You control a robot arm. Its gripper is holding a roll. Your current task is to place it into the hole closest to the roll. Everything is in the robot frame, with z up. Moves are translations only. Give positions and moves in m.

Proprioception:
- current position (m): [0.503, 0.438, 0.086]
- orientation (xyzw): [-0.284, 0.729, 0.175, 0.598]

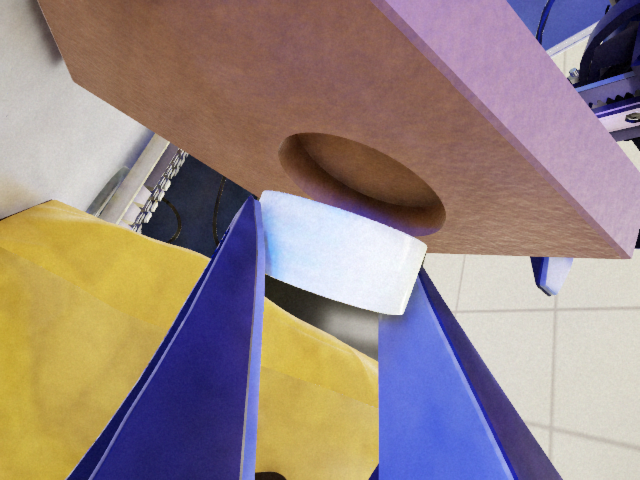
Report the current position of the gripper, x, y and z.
[0.503, 0.438, 0.086]
